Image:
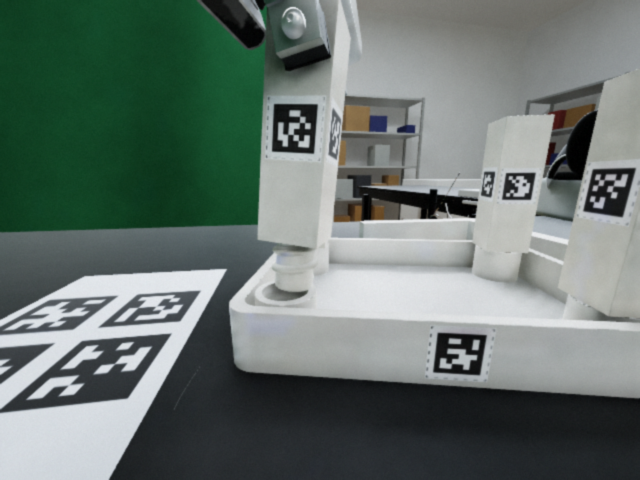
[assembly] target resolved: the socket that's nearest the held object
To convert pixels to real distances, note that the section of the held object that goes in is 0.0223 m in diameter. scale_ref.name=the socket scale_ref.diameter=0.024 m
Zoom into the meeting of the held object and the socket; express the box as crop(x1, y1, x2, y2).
crop(190, 120, 430, 360)
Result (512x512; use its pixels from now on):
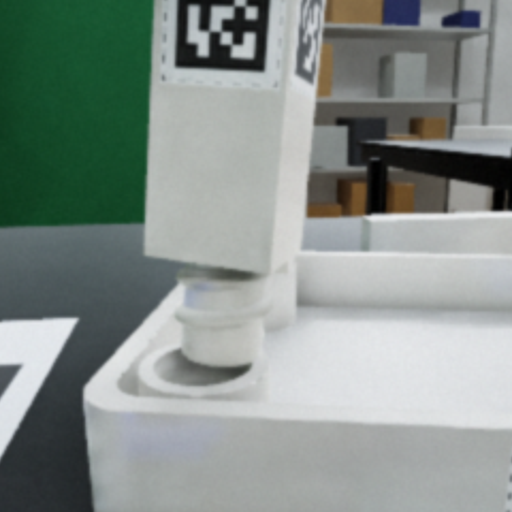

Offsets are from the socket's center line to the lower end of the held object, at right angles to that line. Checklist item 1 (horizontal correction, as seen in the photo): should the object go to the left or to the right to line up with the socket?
Left

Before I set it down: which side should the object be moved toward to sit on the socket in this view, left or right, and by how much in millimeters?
Left, 4.4 millimeters

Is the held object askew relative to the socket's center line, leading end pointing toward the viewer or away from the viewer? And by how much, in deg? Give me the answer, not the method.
Toward, 1°

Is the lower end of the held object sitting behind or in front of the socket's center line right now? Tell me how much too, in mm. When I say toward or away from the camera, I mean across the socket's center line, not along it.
Behind, 2.7 mm

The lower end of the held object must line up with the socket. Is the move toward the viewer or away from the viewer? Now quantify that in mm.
Toward, 2.7 mm

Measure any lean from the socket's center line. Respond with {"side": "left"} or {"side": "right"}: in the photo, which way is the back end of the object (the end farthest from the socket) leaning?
{"side": "right"}

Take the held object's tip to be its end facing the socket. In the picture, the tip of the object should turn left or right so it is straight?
right

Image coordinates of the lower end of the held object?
(220, 352)

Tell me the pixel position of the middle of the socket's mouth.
(203, 363)

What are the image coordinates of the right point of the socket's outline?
(252, 360)

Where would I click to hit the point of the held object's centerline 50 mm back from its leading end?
(235, 153)

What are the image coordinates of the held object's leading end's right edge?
(260, 354)

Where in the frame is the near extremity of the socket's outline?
(203, 385)

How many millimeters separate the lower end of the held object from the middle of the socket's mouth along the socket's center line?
1.4 mm

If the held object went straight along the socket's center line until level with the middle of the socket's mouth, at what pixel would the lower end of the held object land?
(221, 357)

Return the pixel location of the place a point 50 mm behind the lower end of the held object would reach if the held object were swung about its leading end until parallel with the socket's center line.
(215, 153)
